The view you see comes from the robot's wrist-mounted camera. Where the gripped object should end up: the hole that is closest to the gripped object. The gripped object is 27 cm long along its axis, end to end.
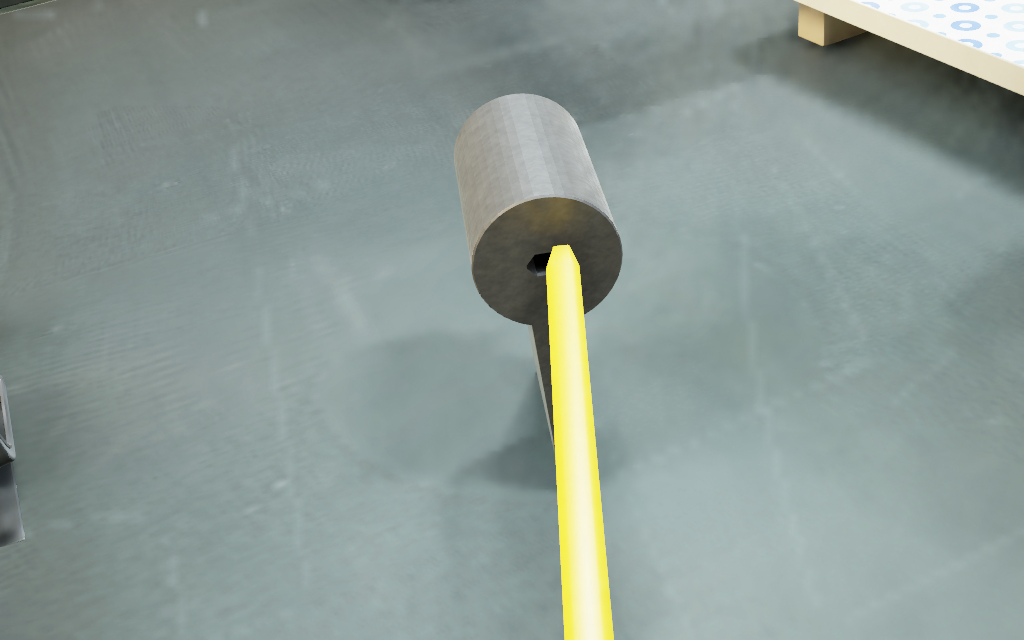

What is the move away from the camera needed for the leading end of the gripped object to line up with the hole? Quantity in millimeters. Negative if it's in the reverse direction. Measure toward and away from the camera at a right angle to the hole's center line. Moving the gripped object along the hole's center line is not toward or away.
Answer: 6

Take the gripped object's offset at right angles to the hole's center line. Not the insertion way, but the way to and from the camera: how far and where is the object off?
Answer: 6 mm too close to the camera

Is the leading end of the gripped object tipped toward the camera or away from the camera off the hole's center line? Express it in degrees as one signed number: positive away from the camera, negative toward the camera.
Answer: 0

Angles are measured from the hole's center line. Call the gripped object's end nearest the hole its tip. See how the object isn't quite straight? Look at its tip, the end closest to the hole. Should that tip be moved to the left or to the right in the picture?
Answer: Left

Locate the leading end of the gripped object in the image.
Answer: [561, 246]

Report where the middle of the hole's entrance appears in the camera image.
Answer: [547, 263]

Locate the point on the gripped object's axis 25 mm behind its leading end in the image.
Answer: [566, 318]

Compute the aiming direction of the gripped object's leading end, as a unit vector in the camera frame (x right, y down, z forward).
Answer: [0.00, -0.58, 0.81]

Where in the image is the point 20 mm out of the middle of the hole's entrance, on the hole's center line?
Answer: [561, 316]

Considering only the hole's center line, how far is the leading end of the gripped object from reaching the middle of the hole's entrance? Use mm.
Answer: 4 mm

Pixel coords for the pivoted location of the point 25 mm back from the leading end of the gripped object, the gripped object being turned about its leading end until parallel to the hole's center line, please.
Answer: [581, 314]

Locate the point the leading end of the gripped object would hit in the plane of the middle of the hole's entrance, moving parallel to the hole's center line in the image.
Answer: [558, 236]

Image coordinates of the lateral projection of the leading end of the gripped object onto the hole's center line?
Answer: [550, 274]
